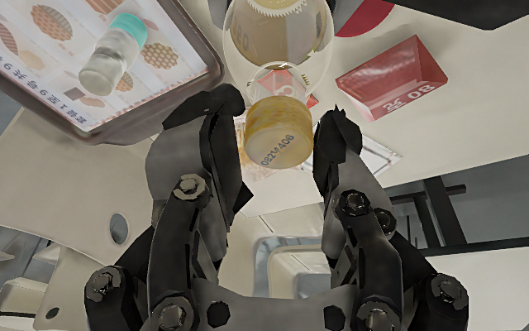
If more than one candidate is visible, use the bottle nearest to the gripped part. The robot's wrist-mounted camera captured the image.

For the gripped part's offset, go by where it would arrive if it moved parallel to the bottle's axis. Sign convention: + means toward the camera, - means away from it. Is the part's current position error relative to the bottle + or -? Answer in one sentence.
The error is -.
